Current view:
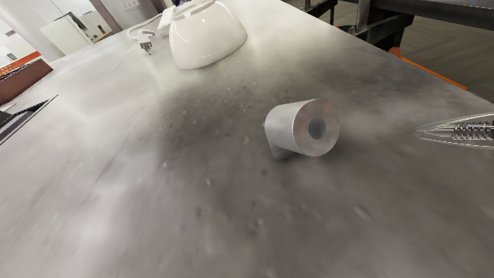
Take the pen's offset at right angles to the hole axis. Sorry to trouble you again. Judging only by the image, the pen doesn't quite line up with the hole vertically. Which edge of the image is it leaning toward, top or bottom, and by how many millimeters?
Top, 0.8 mm
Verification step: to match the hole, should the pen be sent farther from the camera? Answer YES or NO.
NO
